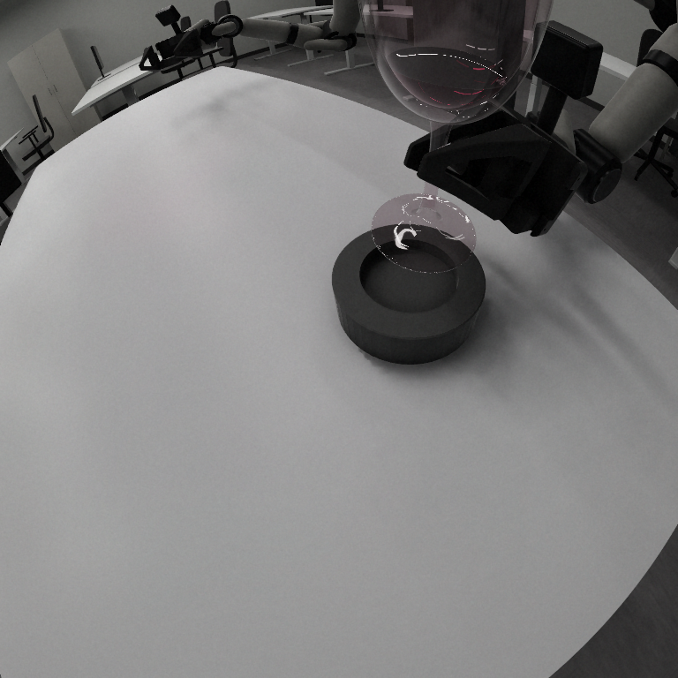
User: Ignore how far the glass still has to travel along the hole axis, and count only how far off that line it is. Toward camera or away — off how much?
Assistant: 10.1 mm away from the camera.

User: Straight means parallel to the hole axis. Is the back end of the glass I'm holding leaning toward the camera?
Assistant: Yes.

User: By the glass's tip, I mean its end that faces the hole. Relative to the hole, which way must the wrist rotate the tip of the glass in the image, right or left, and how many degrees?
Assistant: Right, 4 degrees

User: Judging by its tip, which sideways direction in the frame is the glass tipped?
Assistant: Left

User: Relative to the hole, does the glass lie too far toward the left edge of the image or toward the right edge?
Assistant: It lies too far toward the right edge.

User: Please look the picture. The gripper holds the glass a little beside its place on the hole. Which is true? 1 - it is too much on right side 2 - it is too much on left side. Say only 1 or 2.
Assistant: 1

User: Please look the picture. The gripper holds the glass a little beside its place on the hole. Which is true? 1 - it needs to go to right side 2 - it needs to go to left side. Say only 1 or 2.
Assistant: 2
